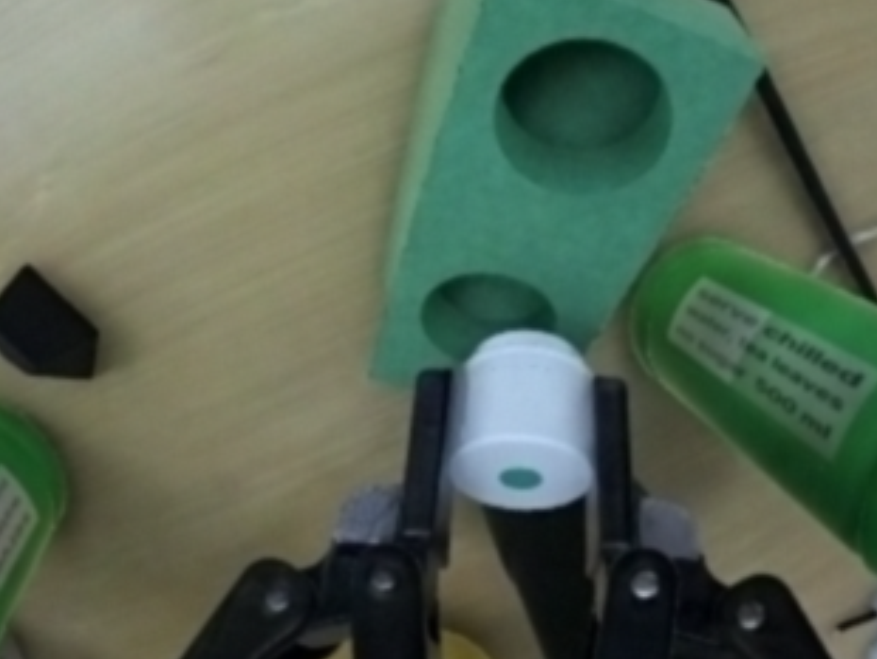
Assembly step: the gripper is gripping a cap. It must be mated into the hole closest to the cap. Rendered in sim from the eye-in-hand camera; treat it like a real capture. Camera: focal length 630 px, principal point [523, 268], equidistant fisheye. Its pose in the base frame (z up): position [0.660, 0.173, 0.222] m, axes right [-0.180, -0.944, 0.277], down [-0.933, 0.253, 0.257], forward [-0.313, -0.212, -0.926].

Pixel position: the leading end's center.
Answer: [527, 368]
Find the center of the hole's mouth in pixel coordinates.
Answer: [488, 324]
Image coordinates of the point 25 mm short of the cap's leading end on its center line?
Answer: [521, 463]
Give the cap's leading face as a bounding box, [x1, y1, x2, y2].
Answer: [471, 329, 583, 401]
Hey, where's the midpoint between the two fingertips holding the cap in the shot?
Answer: [524, 392]
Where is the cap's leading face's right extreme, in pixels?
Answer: [583, 372]
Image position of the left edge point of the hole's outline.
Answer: [420, 317]
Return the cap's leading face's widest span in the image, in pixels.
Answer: 113 px
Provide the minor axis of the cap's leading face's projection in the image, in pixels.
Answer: 71 px
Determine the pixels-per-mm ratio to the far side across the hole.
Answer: 2.8
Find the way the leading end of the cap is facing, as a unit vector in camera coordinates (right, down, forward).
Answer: [0.05, -0.66, 0.75]
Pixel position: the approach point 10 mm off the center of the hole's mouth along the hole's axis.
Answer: [484, 355]
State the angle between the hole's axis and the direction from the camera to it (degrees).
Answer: 47°
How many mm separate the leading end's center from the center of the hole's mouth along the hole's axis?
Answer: 14.4 mm
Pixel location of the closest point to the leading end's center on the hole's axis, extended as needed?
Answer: [483, 369]
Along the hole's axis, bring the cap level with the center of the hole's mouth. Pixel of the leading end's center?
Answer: [530, 322]
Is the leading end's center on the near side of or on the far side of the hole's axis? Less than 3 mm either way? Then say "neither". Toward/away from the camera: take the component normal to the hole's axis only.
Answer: neither
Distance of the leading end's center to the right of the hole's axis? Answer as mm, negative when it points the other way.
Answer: 9.9
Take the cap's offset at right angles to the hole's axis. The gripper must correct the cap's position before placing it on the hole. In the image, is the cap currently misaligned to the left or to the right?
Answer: To the right
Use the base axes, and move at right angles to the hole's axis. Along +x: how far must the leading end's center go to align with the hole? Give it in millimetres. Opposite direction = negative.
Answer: 0.8
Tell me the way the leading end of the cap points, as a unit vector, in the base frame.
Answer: [0.38, -0.37, -0.85]
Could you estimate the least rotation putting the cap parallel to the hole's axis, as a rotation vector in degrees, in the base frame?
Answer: [0, 0, 0]
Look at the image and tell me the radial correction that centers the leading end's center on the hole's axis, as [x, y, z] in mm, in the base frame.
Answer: [0.8, 9.4, -3.8]
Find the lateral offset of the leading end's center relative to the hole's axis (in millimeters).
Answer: 10.1 mm
